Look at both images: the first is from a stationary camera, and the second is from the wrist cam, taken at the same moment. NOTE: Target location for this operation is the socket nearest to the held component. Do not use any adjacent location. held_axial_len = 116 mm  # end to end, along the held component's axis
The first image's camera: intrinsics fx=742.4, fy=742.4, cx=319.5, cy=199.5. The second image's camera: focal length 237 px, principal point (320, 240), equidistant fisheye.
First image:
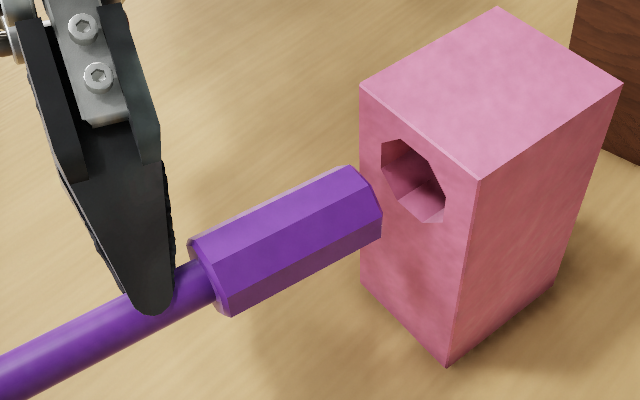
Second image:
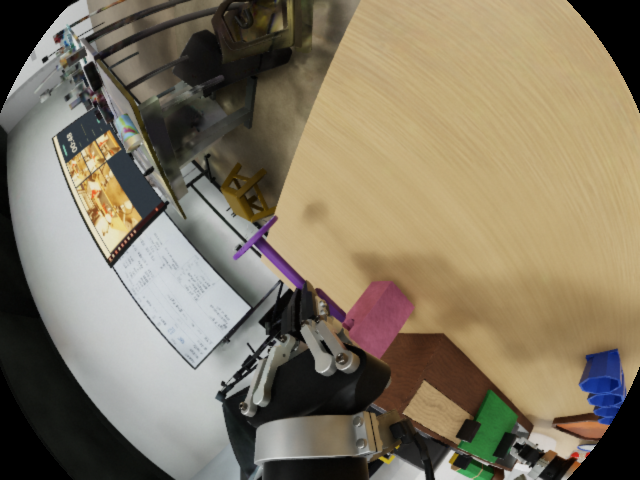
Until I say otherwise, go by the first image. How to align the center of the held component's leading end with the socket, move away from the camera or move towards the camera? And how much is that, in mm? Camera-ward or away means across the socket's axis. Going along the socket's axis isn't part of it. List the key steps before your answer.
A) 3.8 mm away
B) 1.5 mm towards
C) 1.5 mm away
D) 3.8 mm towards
The first image: leading end at (362, 199), socket at (411, 182)
The second image: leading end at (339, 320), socket at (346, 327)
Let g be the gap along the axis, d the offset away from the first image's camera, and s the offset downward in the first image
s ≈ -2.8 mm
In the first image it looks 11.6 mm out along the axis: 0.88 g + 0.47 d = 11.6
In the second image it looks 0.4 mm across the axis (right is positive): 0.93 d + 0.37 s = 0.4
Solving: g = 12.4 mm, d = 1.5 mm
Answer: B
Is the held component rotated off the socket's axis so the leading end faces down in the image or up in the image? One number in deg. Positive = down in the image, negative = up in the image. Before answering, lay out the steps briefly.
Leading end at (362, 199)
50 mm back along its center line: (161, 302)
If it were straight, that would be at (172, 320)
The difference has a component of 21.5 px up in the image
At about 4.89 px/mm, that's 21.5 / 4.89 = 4.4 mm
Its tail end leans asin(4.4 / 50) = 5° that way, so its leading end points down in the image
Answer: 5
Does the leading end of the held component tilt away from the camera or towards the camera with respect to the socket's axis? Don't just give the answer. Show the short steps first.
If it were straight, the held component would be seen about 66° from end-on
It's seen about 68° from end-on
Its tail end leans 68 - 66 = 2° away from the camera, so its leading end points towards the camera
Answer: Towards
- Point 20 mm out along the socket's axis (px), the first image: (344, 225)
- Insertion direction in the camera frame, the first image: [0.79, -0.49, 0.37]
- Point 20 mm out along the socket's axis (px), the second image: (333, 314)
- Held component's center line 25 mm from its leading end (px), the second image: (322, 304)
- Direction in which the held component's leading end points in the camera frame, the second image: [0.66, 0.72, 0.23]
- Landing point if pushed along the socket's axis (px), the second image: (347, 327)
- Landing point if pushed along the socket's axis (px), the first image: (402, 173)
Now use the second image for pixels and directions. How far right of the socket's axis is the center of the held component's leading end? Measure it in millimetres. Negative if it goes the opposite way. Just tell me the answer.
0.4
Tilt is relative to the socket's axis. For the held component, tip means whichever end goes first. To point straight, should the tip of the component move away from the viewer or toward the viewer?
toward
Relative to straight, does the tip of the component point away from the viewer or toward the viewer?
away
